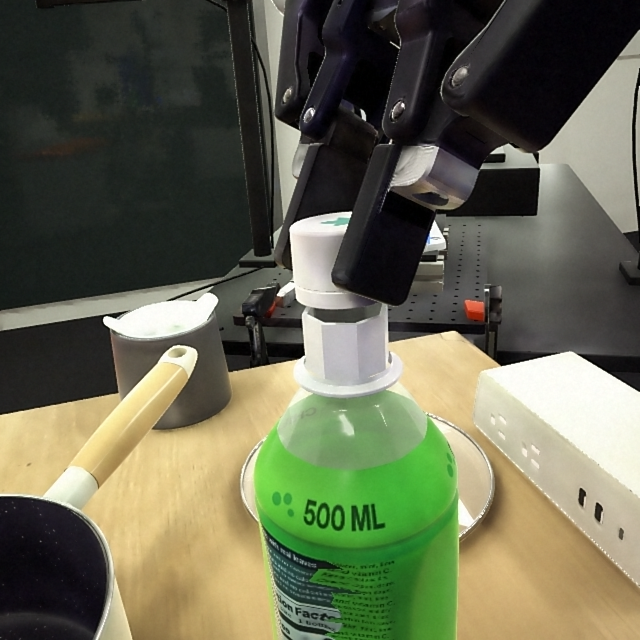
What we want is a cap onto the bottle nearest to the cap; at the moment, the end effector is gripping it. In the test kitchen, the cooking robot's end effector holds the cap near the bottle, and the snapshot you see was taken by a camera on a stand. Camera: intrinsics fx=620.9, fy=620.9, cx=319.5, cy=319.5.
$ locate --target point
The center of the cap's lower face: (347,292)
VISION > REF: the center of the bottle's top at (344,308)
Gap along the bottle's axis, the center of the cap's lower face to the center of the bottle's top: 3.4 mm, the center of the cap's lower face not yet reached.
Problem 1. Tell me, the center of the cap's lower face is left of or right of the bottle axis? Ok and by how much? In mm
1.1 mm right
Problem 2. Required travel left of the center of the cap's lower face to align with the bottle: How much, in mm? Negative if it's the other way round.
1.1
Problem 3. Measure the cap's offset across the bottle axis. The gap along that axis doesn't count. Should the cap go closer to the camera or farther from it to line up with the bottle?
Closer
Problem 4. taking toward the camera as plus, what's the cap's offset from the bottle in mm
-4.0 mm
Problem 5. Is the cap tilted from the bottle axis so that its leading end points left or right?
right
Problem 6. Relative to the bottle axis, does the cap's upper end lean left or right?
left
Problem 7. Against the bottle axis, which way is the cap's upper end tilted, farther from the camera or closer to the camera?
farther
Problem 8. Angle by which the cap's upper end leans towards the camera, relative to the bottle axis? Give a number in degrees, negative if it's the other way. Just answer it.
-3
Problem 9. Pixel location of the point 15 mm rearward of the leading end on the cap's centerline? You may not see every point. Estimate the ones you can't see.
(343,241)
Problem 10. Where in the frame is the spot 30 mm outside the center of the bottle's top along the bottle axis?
(339,203)
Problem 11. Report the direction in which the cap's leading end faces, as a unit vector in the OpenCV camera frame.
[0.10, 0.94, 0.34]
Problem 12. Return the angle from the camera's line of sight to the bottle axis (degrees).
68
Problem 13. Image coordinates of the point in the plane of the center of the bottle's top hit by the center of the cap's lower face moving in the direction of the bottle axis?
(348,303)
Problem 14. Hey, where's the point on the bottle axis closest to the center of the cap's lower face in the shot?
(344,297)
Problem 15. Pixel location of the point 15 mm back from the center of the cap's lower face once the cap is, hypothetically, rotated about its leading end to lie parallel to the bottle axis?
(345,241)
